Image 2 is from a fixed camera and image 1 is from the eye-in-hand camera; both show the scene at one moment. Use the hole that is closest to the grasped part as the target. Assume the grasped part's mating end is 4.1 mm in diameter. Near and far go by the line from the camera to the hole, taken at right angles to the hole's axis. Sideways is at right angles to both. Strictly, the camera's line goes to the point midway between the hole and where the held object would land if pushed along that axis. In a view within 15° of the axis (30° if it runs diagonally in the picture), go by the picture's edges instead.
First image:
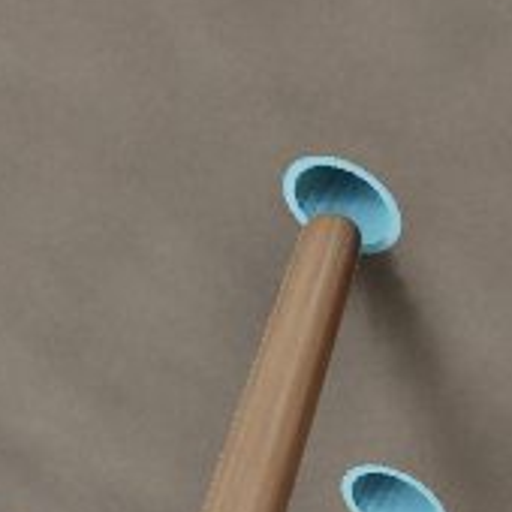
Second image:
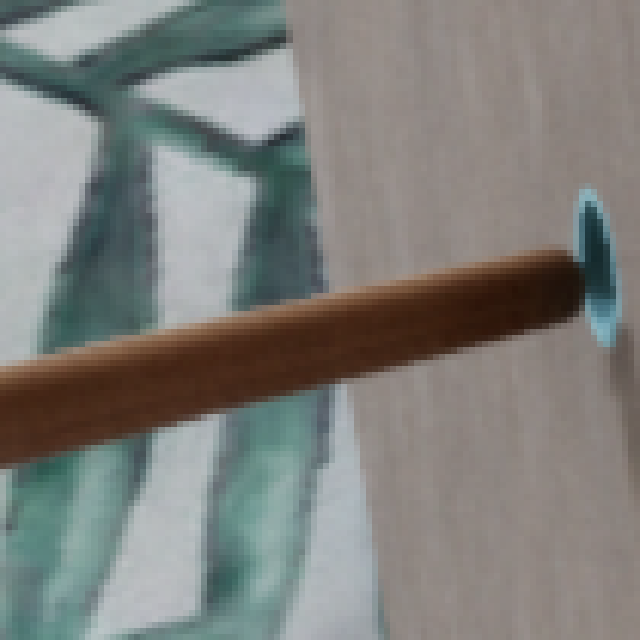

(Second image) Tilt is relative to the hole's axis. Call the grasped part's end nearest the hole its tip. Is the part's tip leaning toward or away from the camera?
It's leaning away from the camera.
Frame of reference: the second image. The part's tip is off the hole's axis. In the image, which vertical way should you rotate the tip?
Down
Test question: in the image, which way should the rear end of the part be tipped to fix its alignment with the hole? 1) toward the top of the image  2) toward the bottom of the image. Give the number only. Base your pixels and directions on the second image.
1
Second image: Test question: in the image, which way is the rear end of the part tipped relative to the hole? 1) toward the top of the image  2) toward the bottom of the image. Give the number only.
2
